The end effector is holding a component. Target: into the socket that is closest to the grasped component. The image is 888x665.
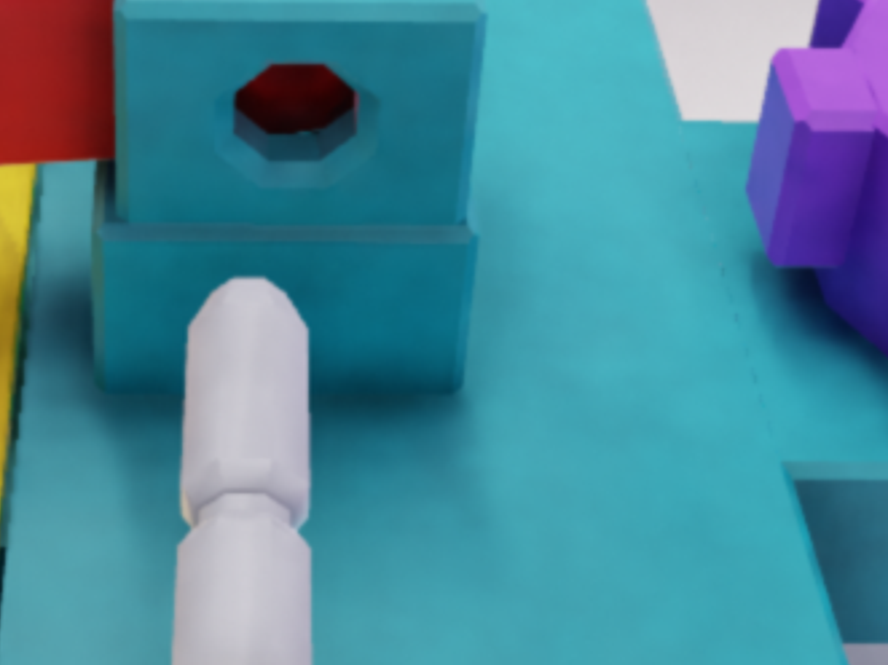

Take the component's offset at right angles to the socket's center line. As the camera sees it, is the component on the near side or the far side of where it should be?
the near side
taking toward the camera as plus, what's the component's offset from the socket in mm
+0.8 mm
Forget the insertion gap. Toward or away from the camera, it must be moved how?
Away from the camera
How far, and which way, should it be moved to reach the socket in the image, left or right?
3.8 mm right
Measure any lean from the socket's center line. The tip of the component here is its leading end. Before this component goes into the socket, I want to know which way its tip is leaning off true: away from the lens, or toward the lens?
Toward the lens
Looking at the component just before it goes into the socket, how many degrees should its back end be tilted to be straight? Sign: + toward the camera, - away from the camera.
+3°
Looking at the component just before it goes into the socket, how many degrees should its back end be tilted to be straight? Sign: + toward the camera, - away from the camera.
+3°
